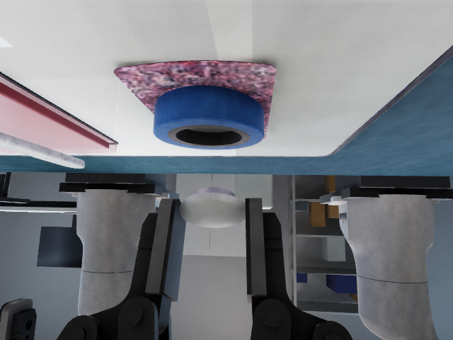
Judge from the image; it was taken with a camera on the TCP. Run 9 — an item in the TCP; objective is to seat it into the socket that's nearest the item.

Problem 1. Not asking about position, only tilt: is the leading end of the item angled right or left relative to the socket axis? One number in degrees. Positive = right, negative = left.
+1

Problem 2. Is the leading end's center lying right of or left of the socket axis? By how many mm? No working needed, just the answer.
3.2 mm right

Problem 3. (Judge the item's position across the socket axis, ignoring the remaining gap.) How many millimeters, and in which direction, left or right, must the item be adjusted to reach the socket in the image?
3.2 mm, left

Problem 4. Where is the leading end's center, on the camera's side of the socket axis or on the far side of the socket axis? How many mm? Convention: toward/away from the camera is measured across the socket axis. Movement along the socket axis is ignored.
0.4 mm to the camera's side

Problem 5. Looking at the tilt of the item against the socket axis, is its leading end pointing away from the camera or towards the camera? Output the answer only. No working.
Away

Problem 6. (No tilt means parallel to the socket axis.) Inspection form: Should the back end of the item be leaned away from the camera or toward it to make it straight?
The back end should be leaned 23° away from the camera.
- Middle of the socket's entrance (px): [209, 137]
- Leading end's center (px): [214, 197]
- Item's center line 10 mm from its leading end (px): [213, 218]
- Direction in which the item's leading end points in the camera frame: [0.02, -0.84, 0.54]
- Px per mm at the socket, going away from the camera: 0.6
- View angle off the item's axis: 63°
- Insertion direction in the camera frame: [0.02, -0.99, 0.16]
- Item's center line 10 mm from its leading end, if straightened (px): [213, 220]
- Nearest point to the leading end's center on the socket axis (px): [207, 197]
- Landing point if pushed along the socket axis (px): [216, 137]
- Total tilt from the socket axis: 23°
